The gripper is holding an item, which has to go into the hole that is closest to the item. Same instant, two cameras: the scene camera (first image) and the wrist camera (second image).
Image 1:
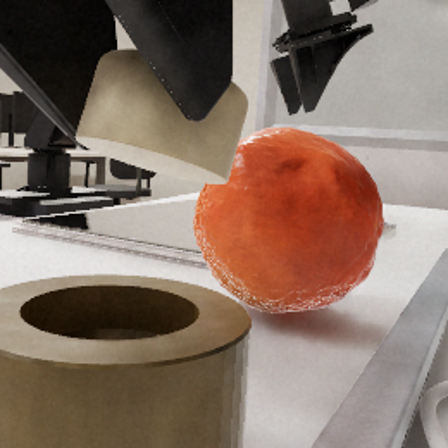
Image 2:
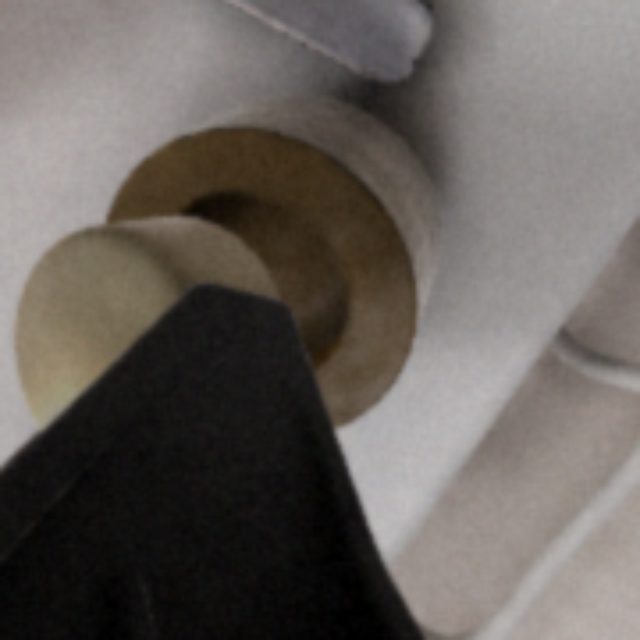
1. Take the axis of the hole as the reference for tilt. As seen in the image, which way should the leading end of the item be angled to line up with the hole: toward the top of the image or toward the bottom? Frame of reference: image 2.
top
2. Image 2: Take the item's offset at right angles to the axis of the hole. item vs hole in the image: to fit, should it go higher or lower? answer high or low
low
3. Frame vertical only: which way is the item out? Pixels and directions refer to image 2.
Toward the top
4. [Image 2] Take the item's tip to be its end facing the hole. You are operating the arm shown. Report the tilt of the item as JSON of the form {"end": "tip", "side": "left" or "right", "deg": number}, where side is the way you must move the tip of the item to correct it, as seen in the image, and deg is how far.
{"end": "tip", "side": "left", "deg": 11}
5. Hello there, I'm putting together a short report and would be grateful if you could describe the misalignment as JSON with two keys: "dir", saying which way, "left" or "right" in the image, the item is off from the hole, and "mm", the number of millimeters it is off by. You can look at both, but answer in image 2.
{"dir": "right", "mm": 2.0}
